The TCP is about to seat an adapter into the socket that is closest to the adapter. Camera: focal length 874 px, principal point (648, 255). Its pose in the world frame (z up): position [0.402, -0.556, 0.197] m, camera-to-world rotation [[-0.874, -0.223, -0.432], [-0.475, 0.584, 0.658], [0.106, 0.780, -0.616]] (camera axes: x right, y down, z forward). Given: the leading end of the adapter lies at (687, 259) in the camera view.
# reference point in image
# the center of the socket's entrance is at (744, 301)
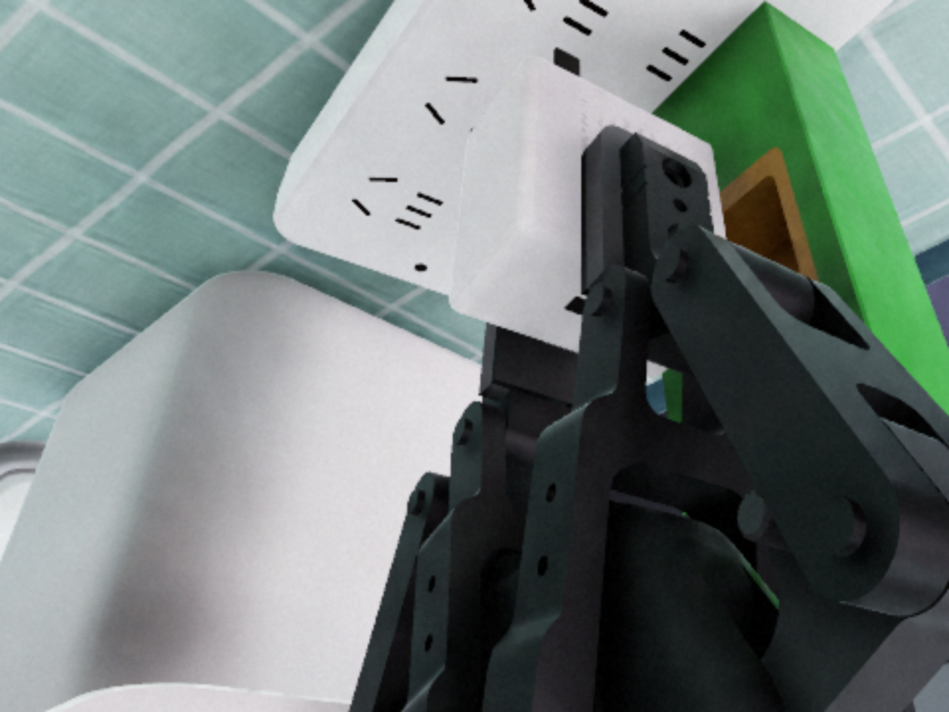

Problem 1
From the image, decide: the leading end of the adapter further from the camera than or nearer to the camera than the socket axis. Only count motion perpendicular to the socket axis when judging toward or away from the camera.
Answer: further
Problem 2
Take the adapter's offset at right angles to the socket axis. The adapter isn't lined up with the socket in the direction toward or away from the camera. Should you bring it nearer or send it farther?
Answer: Nearer
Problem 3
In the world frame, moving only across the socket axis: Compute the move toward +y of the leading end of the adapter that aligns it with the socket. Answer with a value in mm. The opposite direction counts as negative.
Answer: -9.4
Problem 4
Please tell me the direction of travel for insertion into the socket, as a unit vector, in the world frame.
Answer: [-0.98, 0.19, 0.00]
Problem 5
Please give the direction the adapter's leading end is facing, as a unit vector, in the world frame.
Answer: [-0.99, 0.12, 0.06]
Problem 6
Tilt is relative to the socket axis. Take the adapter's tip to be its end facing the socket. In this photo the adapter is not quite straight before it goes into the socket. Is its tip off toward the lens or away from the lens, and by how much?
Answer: Toward the lens, 5°
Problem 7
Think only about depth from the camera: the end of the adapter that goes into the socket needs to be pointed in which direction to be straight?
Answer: Away from the camera
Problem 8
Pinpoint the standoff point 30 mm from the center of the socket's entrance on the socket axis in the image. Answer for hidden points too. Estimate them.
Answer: (627, 251)
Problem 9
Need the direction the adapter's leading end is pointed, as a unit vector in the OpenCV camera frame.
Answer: [0.81, 0.34, 0.47]
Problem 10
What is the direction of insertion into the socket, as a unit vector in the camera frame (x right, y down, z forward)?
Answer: [0.77, 0.33, 0.55]
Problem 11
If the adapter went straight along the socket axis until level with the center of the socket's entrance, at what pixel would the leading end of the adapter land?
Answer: (702, 265)
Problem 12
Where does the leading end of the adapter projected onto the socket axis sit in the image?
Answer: (729, 294)
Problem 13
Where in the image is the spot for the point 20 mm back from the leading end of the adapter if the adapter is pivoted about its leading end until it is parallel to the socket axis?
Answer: (613, 227)
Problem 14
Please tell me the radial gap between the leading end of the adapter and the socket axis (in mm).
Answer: 18.1
